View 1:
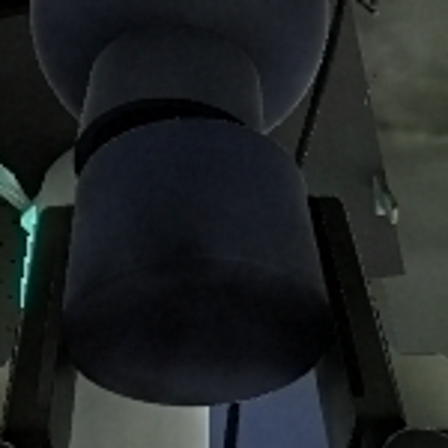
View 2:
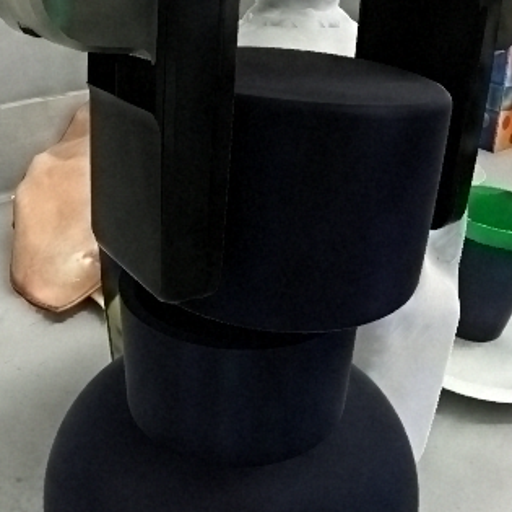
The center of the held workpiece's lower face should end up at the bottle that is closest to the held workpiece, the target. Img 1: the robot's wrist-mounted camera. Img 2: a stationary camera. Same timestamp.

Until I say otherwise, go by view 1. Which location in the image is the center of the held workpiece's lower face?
(190,196)
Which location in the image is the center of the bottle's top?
(169,168)
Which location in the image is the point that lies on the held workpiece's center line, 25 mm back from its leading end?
(195,327)
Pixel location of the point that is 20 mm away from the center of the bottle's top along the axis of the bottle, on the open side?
(163,264)
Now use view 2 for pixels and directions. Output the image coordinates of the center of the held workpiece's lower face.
(275,256)
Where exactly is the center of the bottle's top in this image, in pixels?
(240,277)
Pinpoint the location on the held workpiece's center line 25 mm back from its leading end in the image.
(291,86)
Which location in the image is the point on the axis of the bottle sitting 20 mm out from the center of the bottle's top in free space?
(243,148)
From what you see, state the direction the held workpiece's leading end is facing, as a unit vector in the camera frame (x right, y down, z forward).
[-0.03, 0.89, 0.46]
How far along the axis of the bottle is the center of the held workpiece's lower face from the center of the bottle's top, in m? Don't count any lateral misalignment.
0.0038 m
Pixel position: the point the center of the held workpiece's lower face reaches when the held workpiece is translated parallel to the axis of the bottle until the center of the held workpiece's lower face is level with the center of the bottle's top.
(273,279)
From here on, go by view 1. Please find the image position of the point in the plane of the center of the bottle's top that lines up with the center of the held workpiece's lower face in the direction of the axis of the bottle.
(190,180)
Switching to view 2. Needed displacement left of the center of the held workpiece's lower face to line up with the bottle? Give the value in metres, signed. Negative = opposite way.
0.0049
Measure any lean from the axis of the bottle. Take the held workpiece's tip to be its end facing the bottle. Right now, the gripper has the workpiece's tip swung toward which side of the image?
Left
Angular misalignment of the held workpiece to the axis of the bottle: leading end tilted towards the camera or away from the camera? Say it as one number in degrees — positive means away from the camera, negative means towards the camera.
-2
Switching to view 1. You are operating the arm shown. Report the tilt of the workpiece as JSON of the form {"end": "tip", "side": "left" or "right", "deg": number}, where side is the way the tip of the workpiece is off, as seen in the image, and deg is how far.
{"end": "tip", "side": "left", "deg": 3}
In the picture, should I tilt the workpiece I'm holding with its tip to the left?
No
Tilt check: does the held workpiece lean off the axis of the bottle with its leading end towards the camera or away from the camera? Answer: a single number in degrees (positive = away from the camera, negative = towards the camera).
0
